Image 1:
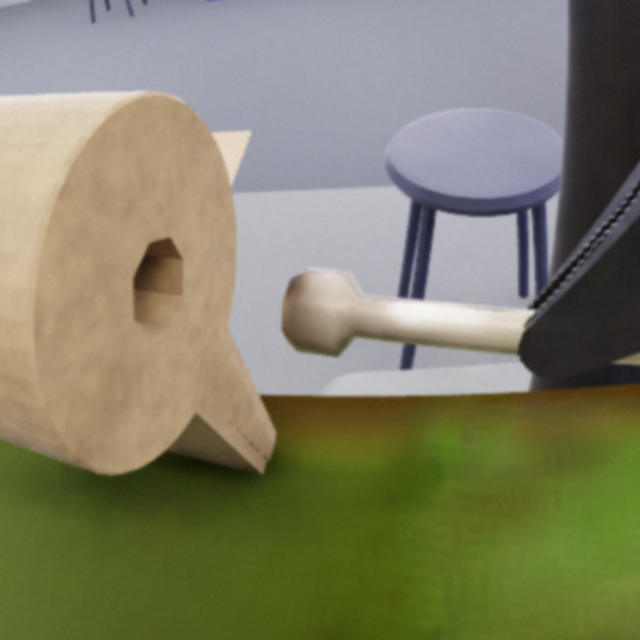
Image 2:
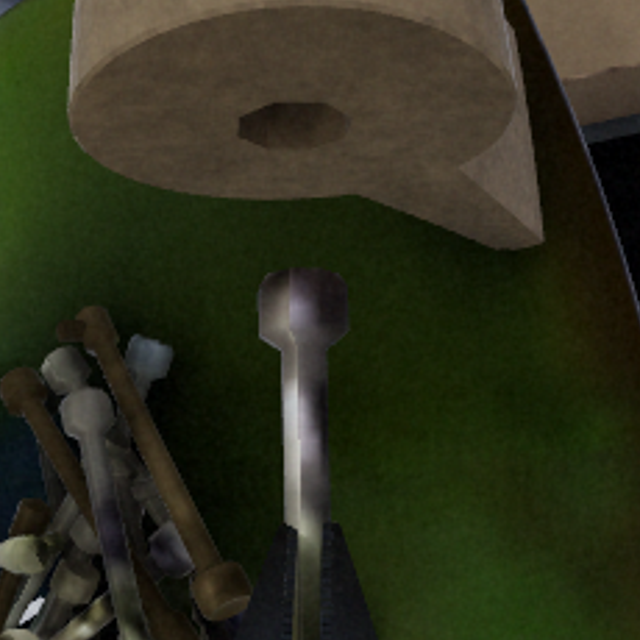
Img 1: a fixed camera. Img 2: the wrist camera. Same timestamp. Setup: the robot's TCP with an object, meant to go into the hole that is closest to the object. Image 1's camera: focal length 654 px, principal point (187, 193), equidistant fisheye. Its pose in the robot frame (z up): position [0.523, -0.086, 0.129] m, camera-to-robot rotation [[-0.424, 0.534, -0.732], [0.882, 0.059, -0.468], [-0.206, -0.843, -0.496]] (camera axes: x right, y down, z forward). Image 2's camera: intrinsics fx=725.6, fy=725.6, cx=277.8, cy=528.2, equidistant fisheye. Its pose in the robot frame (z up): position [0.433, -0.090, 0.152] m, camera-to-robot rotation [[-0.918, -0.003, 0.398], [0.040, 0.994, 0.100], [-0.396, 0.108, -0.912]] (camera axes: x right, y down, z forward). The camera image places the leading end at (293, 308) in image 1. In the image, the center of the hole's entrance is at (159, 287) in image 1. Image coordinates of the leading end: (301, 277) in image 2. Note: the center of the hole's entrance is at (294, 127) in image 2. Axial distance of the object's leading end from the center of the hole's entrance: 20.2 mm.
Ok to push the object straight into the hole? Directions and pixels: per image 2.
Yes. It's lined up and straight, so push it straight in.
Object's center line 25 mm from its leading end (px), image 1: (485, 328)
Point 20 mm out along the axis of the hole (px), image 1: (291, 305)
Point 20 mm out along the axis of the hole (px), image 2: (301, 275)
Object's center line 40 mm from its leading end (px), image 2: (309, 608)
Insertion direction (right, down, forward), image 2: [-0.04, -0.99, -0.10]
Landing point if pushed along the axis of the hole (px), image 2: (294, 127)
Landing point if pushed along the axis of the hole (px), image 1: (159, 289)
